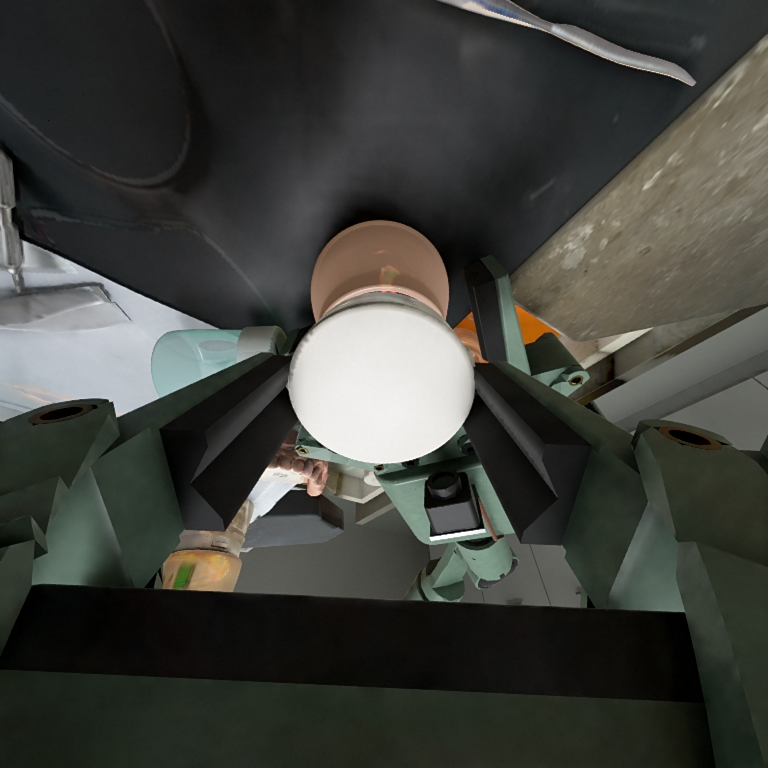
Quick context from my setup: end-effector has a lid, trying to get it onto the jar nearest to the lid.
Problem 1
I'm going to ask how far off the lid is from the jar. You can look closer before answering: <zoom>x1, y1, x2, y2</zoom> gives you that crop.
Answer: <zoom>260, 220, 480, 440</zoom>
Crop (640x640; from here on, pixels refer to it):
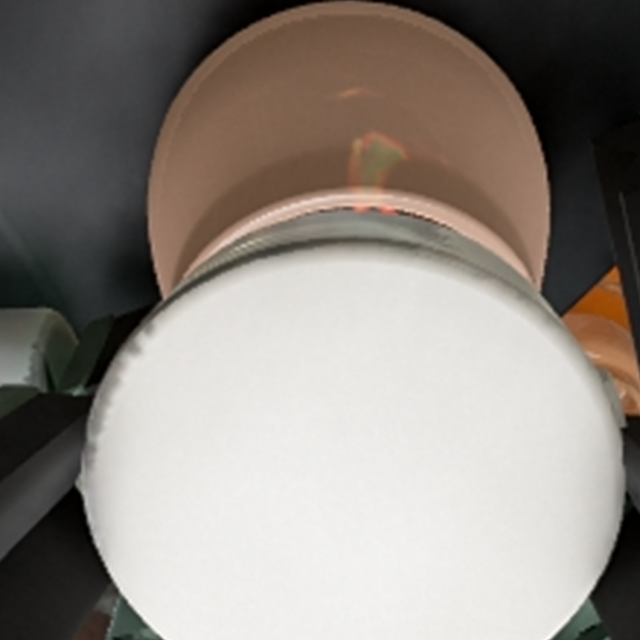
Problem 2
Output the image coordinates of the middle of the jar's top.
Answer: (356, 366)
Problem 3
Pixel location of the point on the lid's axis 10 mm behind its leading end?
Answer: (354, 479)
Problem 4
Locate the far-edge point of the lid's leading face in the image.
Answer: (362, 616)
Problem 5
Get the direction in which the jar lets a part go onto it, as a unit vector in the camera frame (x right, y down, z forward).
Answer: [-0.04, -0.72, 0.69]
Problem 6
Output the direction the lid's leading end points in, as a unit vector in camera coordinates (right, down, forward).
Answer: [0.02, -0.50, 0.86]
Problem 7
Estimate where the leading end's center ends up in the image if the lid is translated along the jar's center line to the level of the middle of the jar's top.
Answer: (353, 384)
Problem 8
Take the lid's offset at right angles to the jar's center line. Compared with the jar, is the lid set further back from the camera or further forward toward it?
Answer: Further back
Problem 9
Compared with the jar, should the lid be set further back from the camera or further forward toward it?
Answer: Further forward
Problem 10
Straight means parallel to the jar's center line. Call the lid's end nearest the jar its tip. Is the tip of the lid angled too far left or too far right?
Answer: Too far right
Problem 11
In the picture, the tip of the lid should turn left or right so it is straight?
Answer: left
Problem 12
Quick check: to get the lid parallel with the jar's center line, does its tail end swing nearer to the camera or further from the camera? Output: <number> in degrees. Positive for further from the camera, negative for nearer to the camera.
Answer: 16
